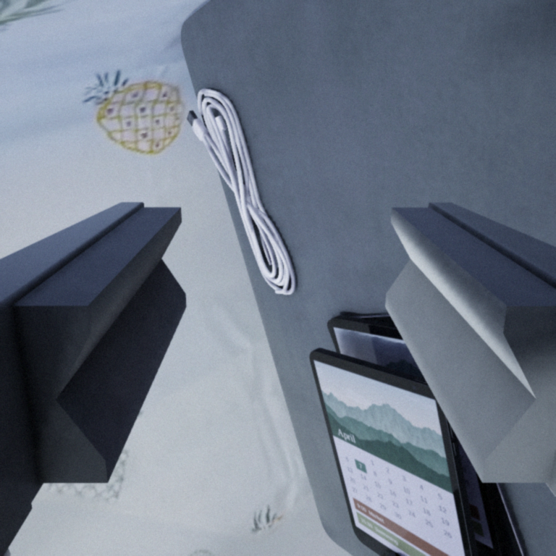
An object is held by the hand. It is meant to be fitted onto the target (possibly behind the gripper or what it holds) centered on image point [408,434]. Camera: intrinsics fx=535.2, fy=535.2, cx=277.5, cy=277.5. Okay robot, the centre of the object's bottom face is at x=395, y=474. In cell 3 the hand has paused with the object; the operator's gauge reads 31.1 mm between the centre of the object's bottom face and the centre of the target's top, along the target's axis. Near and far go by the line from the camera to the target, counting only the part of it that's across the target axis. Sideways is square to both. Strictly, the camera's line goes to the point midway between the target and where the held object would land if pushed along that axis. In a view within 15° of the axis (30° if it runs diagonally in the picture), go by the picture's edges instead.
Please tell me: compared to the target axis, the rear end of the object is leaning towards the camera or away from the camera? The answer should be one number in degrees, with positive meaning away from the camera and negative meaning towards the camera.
-0.8
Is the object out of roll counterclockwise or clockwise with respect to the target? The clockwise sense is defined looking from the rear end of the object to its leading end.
clockwise
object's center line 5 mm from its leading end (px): x=391, y=477
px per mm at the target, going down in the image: 1.3
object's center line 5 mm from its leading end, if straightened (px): x=391, y=477
